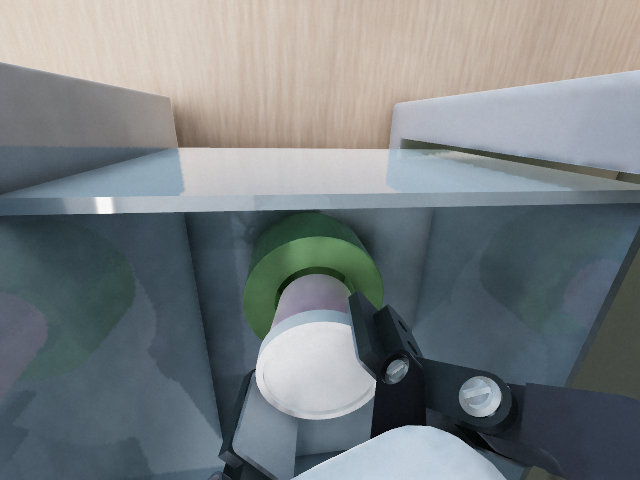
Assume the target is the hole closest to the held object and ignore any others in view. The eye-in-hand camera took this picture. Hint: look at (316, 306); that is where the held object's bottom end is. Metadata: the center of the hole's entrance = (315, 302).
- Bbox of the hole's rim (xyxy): [274, 266, 355, 334]

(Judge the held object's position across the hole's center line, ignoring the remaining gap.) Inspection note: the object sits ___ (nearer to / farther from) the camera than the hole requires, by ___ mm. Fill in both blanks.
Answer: Nearer to, 2 mm
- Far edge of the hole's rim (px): (321, 333)

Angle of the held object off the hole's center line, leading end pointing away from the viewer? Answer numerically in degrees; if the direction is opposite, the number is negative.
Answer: +1

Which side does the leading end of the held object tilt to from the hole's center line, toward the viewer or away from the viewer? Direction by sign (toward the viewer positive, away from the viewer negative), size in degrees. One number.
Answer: -1
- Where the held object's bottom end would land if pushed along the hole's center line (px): (314, 299)
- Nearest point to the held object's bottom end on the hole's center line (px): (316, 309)

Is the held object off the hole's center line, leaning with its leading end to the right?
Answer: Yes

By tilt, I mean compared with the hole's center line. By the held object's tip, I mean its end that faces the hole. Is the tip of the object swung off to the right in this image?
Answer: Yes.
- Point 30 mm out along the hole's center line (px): (322, 335)
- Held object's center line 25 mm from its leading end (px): (318, 335)
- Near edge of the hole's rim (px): (308, 267)
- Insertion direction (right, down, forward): [-0.13, -0.38, 0.91]

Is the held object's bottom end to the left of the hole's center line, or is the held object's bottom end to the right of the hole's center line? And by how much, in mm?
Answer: 0 mm
